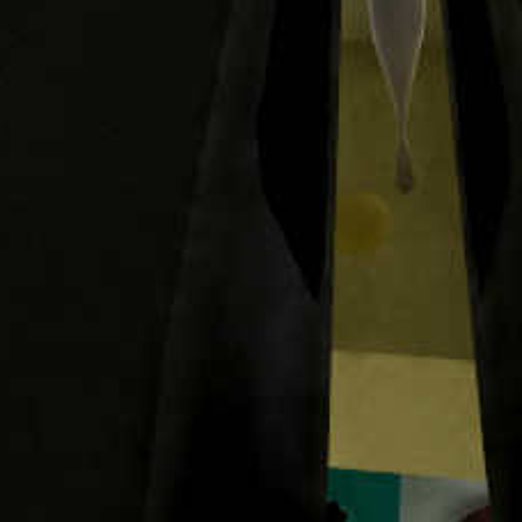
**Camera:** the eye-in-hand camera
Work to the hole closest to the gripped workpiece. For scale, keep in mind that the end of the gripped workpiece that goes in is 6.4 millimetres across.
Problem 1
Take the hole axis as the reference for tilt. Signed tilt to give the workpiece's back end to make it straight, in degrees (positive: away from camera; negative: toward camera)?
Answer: -7°
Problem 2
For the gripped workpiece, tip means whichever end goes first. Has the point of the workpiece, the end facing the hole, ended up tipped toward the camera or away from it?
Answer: Toward the camera
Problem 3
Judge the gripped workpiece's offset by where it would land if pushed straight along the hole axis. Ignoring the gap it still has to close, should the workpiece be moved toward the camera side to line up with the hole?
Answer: Yes
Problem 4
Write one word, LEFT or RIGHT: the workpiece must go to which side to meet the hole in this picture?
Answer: LEFT
